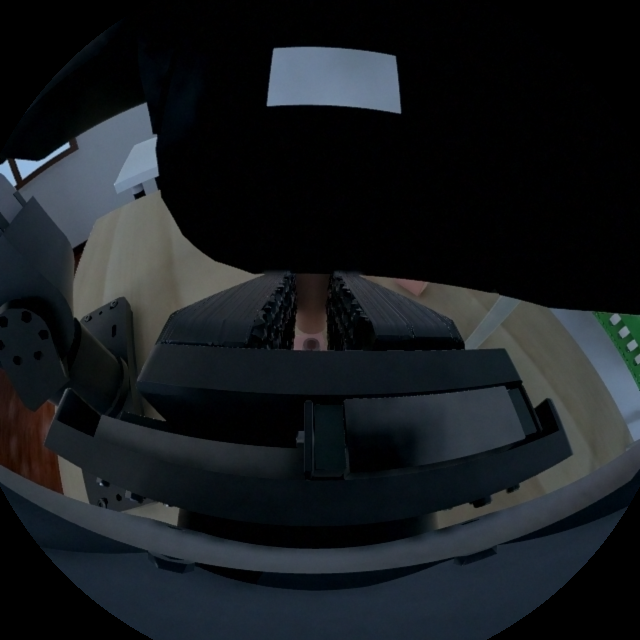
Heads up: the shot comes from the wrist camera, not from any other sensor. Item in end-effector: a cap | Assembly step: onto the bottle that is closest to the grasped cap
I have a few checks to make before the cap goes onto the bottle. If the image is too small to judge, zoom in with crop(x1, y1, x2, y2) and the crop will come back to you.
crop(260, 270, 370, 380)
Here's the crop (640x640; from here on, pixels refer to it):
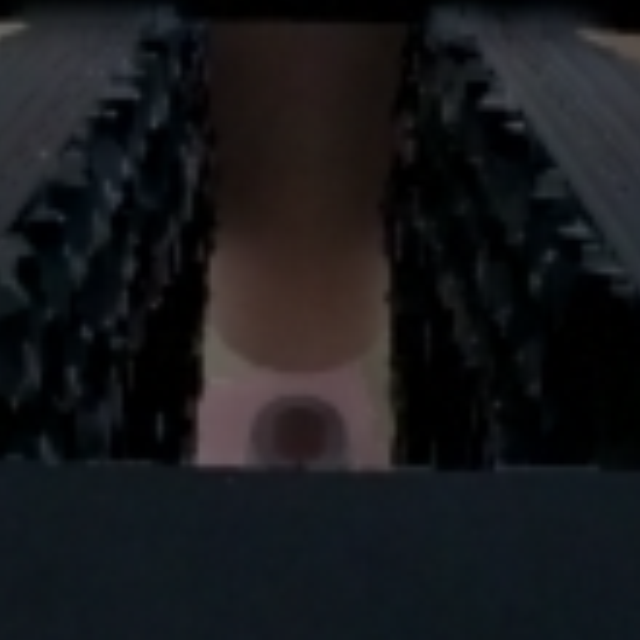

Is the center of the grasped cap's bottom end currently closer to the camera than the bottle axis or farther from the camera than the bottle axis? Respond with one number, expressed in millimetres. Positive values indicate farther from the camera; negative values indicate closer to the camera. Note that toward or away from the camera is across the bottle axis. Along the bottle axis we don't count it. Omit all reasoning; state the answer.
2

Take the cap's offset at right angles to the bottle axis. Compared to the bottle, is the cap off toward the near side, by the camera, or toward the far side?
Toward the far side, 2 mm.
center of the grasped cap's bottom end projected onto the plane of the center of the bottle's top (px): x=295, y=414
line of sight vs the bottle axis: 31°
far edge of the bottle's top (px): x=300, y=392
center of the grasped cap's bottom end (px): x=299, y=295
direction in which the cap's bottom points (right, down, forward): [-0.04, 0.58, 0.81]
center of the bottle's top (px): x=299, y=434
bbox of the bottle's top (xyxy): [249, 392, 348, 478]
